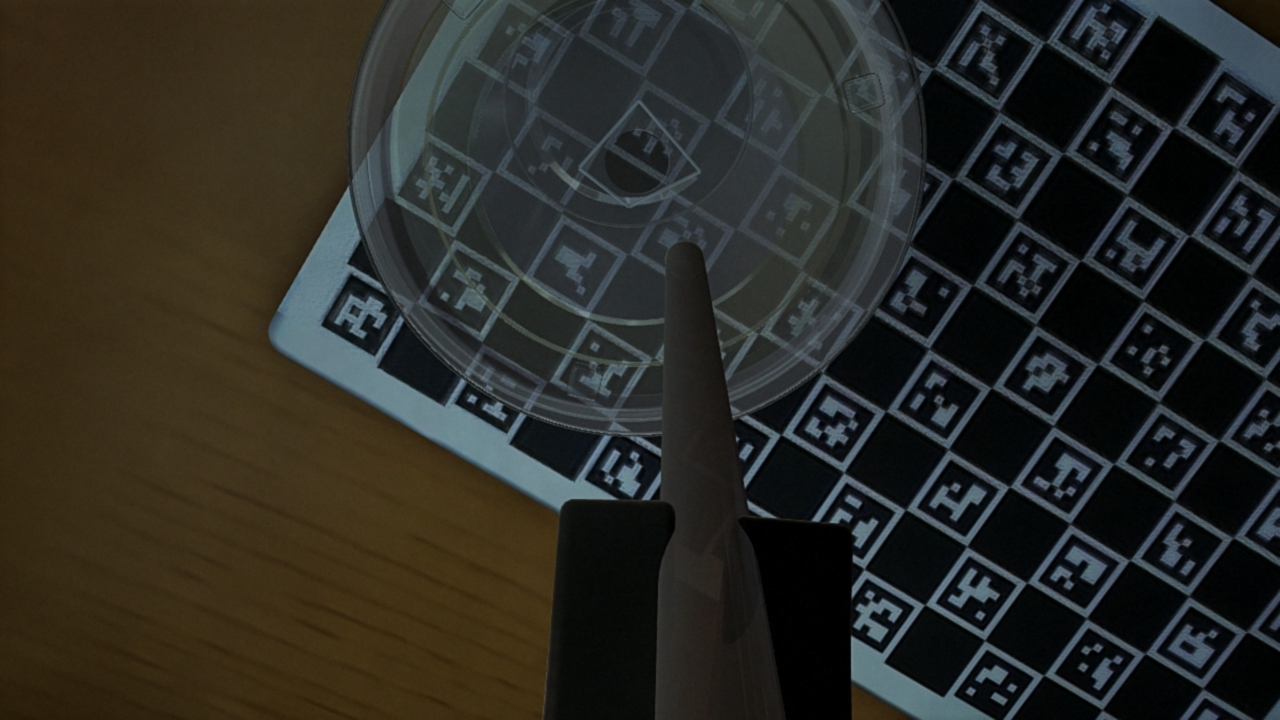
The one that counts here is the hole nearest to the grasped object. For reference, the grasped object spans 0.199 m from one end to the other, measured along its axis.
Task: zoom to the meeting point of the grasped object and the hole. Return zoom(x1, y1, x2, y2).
zoom(500, 40, 860, 400)
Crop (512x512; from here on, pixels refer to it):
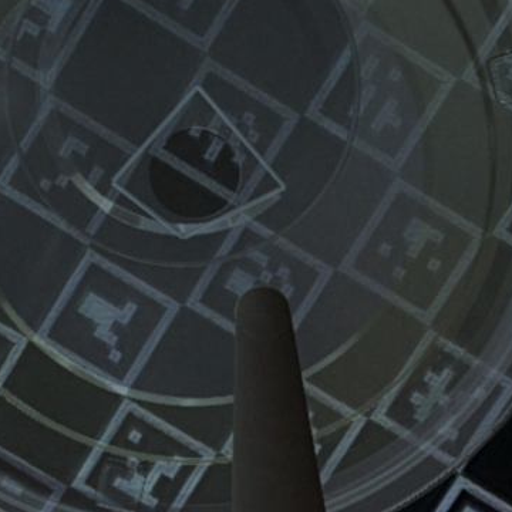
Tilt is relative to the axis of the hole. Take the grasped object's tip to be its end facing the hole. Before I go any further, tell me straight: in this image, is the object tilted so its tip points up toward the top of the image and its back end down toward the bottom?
No
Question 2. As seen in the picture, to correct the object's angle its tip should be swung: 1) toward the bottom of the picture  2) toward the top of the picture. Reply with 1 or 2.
2
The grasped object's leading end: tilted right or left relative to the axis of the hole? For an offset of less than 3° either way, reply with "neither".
neither
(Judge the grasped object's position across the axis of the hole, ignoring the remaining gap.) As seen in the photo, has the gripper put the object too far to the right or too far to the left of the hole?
It has put it too far to the right.
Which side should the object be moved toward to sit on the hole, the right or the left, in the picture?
left
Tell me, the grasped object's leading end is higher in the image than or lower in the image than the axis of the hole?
lower
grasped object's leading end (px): [263, 313]
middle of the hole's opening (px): [203, 165]
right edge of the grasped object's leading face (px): [291, 313]
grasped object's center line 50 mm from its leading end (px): [268, 386]
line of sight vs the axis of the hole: 7.4°
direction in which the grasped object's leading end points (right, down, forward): [0.02, -0.19, 0.98]
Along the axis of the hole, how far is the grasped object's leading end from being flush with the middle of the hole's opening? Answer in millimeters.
Can't tell exactly when looking along the axis: about 32 to 59 mm. A look from the side would help.
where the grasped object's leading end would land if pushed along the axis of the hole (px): [256, 257]
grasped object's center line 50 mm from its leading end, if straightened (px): [275, 428]
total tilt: 4.2°
